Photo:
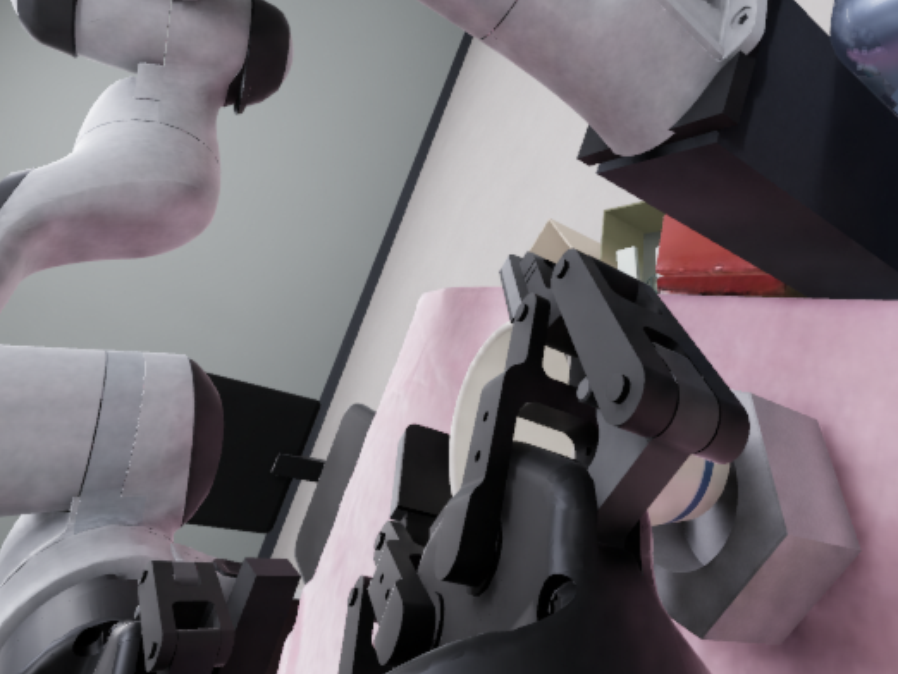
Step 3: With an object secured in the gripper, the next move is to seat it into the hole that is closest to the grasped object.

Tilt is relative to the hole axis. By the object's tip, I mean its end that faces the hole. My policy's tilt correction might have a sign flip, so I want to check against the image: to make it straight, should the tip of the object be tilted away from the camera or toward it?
The tip should be tilted toward the camera.

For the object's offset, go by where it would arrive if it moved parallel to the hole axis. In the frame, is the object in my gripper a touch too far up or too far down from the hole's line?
up

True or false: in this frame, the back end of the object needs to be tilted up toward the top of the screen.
True

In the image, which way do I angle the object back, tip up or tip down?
Tip down

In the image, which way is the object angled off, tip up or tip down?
Tip up

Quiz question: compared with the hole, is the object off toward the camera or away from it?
Toward it

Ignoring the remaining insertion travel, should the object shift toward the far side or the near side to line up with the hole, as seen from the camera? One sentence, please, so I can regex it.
It should shift toward the far side.

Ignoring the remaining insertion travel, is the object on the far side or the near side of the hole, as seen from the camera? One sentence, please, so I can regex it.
It is on the near side.
